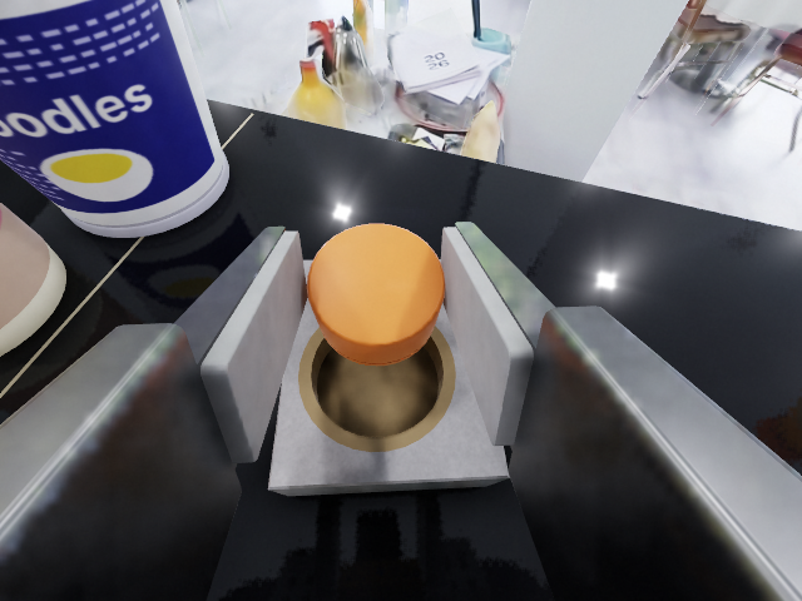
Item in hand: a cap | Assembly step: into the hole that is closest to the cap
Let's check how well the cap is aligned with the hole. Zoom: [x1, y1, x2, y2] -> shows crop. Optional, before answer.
[250, 200, 570, 520]
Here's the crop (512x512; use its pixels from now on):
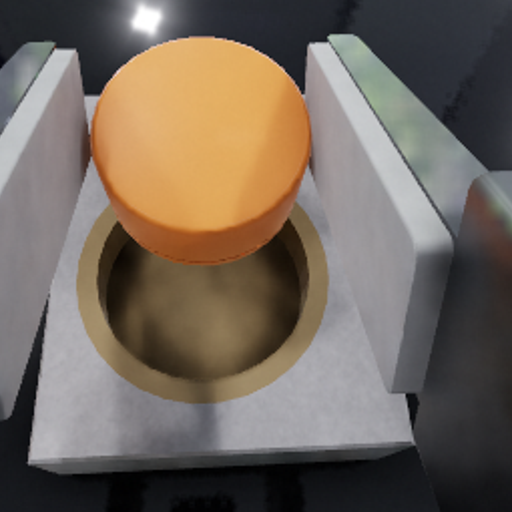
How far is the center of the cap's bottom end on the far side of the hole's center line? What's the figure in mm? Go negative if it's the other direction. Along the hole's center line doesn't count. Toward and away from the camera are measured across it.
12.7
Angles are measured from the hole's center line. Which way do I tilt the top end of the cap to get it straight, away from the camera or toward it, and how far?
Away from the camera, 8 degrees
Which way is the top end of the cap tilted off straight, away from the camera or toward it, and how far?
Toward the camera, 8 degrees
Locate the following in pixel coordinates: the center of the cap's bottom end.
(203, 172)
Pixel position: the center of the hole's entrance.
(204, 269)
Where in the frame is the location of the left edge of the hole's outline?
(97, 272)
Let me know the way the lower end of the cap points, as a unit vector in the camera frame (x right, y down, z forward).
[-0.05, 0.40, 0.92]
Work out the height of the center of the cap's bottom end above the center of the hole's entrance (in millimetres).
12.3
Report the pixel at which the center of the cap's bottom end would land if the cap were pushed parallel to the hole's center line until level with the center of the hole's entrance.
(204, 205)
